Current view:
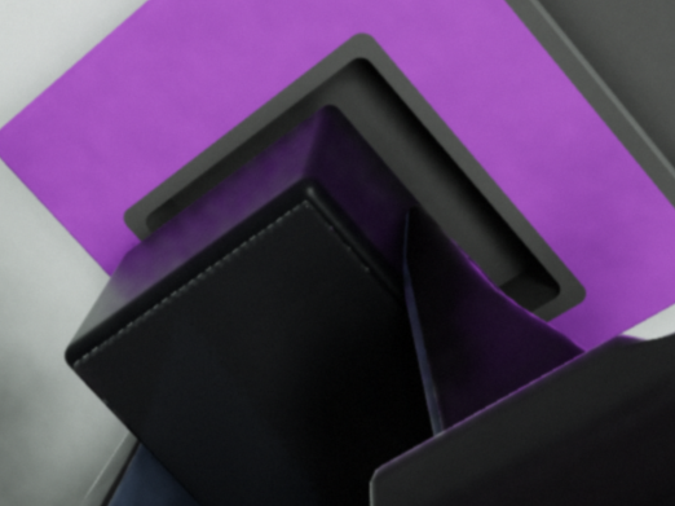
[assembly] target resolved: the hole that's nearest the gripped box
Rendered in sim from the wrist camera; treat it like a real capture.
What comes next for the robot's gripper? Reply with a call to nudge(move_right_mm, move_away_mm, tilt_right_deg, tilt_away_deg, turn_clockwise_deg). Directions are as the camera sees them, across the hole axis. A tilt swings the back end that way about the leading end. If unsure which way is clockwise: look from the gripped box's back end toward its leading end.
nudge(3.5, -5.5, 0, 0, 0)
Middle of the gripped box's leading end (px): (318, 287)
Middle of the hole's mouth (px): (345, 254)
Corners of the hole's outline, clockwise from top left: (140, 220), (362, 52), (565, 292), (331, 429)
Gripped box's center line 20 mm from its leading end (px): (302, 361)
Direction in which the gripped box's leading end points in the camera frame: [0.17, -0.29, 0.94]
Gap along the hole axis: 3.0 mm
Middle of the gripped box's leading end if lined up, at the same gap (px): (344, 264)
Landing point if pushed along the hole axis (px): (320, 277)
